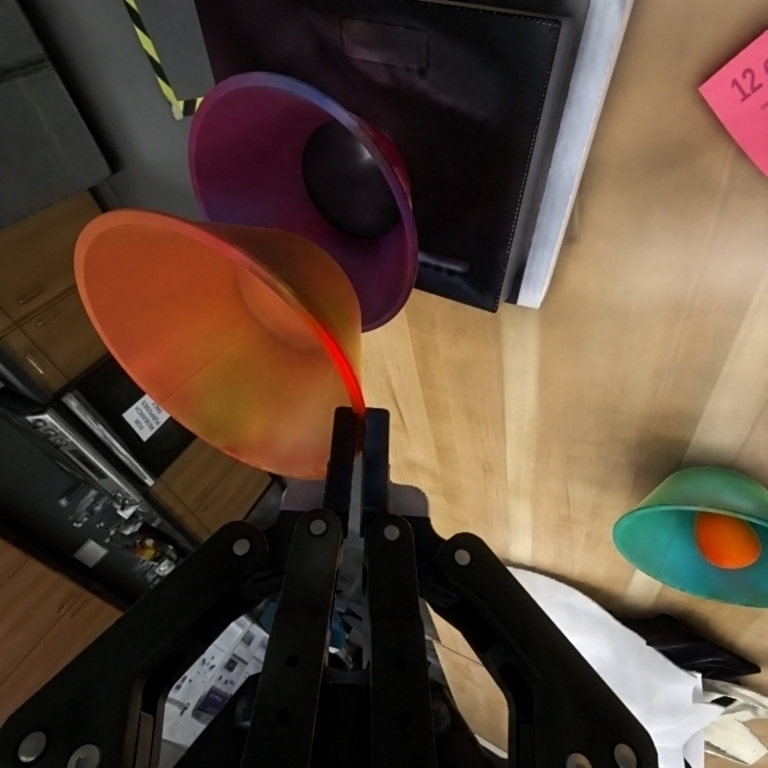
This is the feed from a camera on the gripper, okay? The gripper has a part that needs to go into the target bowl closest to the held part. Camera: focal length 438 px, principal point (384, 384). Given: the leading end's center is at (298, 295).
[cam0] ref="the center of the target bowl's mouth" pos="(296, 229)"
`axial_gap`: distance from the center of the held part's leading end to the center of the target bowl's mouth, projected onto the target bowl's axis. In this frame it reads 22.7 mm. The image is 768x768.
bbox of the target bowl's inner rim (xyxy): [194, 88, 405, 327]
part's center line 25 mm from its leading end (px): (267, 327)
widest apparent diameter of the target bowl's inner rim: 270 px
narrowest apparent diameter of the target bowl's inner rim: 171 px
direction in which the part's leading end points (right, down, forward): [0.40, -0.66, 0.64]
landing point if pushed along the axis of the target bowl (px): (325, 269)

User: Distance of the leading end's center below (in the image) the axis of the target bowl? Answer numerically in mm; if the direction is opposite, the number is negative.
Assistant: 21.6

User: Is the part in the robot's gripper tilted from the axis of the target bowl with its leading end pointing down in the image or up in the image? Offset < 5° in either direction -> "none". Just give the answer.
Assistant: none

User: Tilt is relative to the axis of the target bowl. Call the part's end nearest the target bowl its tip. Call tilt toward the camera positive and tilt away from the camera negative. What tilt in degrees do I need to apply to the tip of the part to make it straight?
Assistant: +4.8°

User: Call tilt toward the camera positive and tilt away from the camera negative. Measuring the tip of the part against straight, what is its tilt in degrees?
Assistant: -4.8°
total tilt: 4.8°
